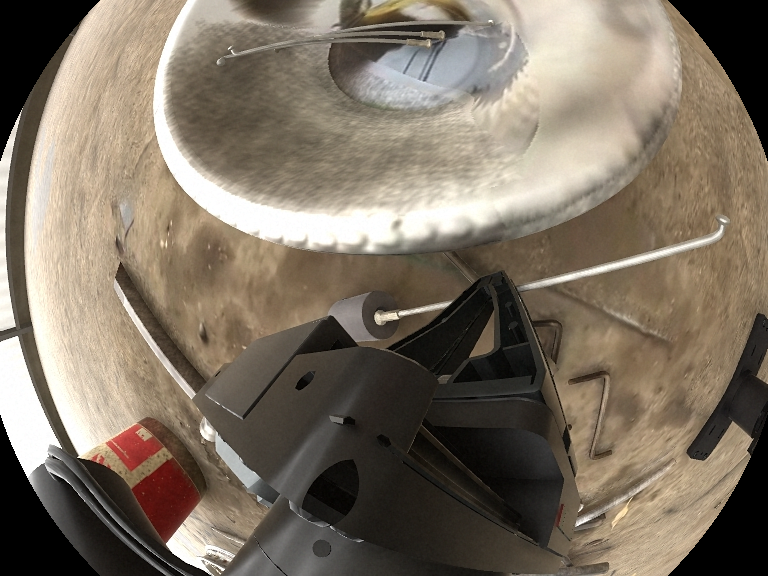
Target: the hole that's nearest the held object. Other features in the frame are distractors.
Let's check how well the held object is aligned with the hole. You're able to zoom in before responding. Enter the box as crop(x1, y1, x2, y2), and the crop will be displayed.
crop(320, 250, 420, 350)
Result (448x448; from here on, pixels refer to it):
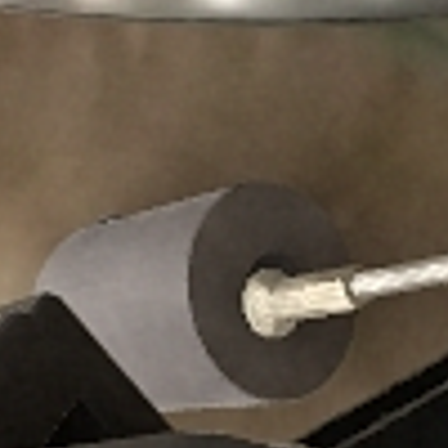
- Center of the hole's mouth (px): (276, 290)
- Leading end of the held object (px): (262, 305)
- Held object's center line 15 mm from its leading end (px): (340, 290)
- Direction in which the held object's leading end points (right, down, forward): [-0.65, 0.20, 0.73]
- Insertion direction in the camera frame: [-0.65, 0.19, 0.74]
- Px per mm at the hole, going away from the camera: 5.6
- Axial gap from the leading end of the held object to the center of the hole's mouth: 1.7 mm
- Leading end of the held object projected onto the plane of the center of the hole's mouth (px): (254, 306)
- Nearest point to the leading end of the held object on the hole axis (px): (285, 289)
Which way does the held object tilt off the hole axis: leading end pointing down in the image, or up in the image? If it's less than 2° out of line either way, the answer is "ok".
ok
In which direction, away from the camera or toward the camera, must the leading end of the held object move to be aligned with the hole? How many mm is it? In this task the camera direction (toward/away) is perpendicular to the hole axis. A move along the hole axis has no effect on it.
4.4 mm away
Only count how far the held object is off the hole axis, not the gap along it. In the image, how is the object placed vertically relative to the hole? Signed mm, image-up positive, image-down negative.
-1.6 mm
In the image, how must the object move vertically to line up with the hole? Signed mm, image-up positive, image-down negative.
+1.6 mm
